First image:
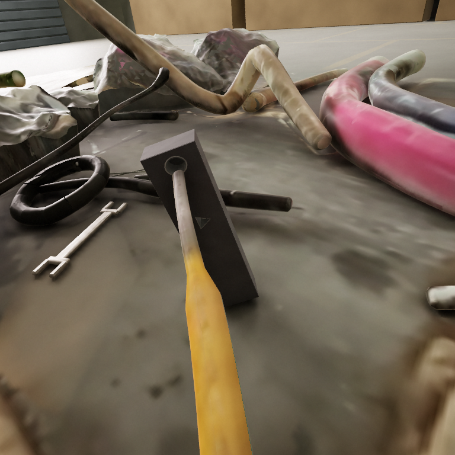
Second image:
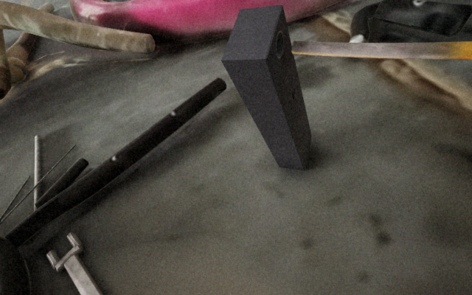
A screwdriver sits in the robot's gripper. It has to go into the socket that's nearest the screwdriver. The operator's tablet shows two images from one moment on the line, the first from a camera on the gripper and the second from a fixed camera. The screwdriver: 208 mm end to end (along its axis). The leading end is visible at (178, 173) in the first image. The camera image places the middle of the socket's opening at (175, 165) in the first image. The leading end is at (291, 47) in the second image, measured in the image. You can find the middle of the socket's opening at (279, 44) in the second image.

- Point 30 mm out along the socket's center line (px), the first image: (171, 200)
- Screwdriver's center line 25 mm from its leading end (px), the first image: (184, 211)
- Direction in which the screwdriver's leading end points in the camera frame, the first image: [-0.20, -0.67, 0.72]
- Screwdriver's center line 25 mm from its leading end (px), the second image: (366, 51)
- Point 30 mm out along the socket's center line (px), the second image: (373, 40)
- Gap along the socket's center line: 3.8 mm
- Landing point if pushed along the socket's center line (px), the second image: (281, 48)
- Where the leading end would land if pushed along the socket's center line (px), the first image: (178, 169)
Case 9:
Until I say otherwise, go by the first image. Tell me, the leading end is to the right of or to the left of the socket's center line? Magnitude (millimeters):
1.3 mm right
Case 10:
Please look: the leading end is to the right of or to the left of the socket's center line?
Right
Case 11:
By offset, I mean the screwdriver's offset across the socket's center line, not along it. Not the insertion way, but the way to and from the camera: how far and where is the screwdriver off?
1.6 mm too far from the camera
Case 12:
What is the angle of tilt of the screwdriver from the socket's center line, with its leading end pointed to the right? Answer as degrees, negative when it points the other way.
-7.8
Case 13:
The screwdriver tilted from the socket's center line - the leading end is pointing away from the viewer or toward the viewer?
Toward
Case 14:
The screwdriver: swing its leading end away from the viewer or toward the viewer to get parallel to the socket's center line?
Away
